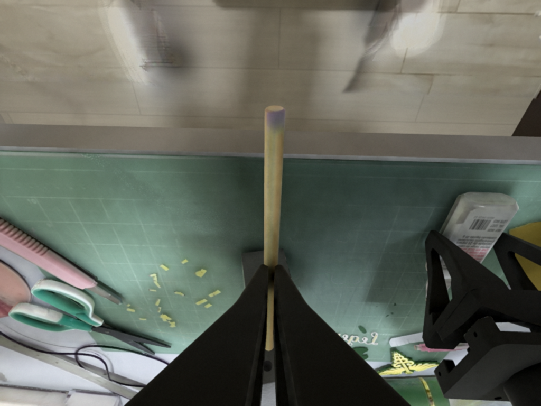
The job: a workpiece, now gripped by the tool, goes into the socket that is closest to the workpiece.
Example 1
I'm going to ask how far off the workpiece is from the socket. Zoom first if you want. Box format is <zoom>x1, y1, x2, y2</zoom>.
<zoom>220, 290, 320, 390</zoom>
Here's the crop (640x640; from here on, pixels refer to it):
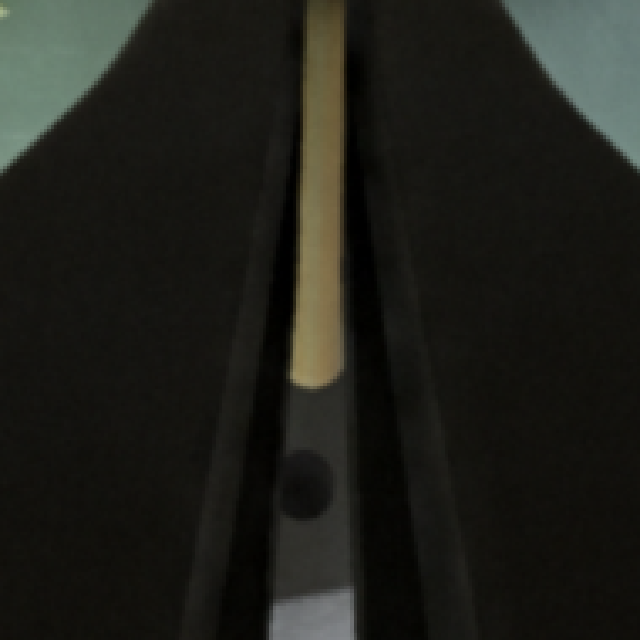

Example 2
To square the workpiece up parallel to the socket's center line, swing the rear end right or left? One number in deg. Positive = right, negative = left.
0

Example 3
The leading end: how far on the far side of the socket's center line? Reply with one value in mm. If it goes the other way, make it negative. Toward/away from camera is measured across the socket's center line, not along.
-1.9

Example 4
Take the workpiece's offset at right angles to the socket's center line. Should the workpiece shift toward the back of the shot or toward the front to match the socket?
Toward the back

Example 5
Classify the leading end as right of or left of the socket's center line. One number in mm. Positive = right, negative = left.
0.6

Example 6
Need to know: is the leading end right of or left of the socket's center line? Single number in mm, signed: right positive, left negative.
0.6

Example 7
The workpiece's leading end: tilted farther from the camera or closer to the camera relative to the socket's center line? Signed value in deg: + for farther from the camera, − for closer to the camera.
0
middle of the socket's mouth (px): (303, 484)
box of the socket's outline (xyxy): [270, 449, 336, 520]
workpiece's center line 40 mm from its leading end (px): (319, 79)
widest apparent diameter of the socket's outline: 71 px
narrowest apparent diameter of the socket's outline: 65 px
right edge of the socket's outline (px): (336, 485)
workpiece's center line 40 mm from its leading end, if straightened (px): (317, 82)
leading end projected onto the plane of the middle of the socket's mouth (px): (309, 507)
